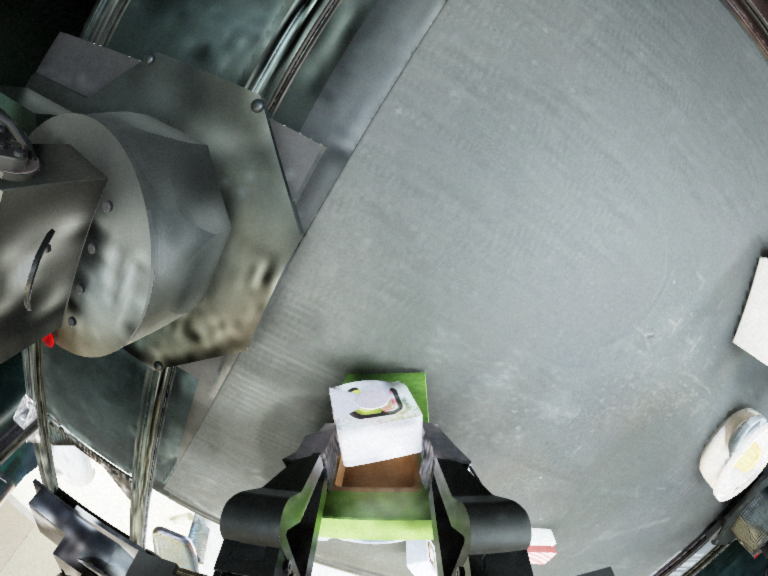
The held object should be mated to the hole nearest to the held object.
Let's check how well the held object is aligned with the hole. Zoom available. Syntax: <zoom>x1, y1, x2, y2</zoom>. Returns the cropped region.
<zoom>320, 380, 480, 540</zoom>
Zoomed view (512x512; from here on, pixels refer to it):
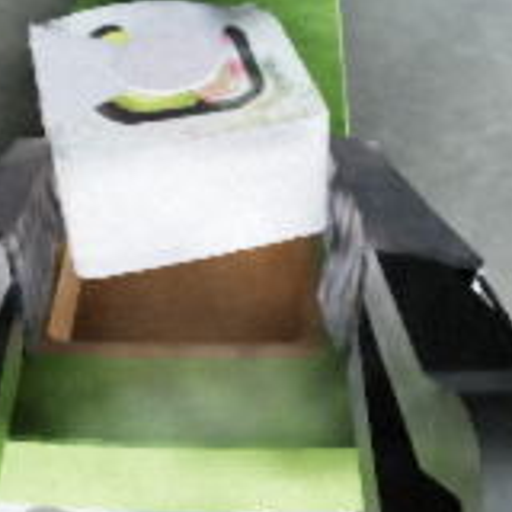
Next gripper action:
Roll the held object 17° clockwise, as seen from its tail end. Then push it straight in.
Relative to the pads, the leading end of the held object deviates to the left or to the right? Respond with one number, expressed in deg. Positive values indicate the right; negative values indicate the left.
5
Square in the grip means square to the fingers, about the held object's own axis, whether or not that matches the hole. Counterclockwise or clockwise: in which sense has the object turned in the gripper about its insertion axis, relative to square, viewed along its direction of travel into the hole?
Counterclockwise
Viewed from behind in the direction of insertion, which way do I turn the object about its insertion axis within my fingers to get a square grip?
Clockwise
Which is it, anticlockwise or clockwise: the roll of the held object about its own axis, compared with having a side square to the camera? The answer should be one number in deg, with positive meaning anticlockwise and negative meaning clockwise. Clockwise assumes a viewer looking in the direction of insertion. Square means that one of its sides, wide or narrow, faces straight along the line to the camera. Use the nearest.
9
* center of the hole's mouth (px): x=183, y=253
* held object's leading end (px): x=177, y=176
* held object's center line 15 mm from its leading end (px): x=170, y=101
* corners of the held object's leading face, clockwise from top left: x=43, y=124, x=258, y=86, x=331, y=231, x=78, y=283
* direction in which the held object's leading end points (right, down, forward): [0.06, 0.95, 0.30]
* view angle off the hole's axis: 46°
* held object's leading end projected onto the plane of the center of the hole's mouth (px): x=184, y=252
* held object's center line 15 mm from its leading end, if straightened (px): x=169, y=101
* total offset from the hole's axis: 0 mm
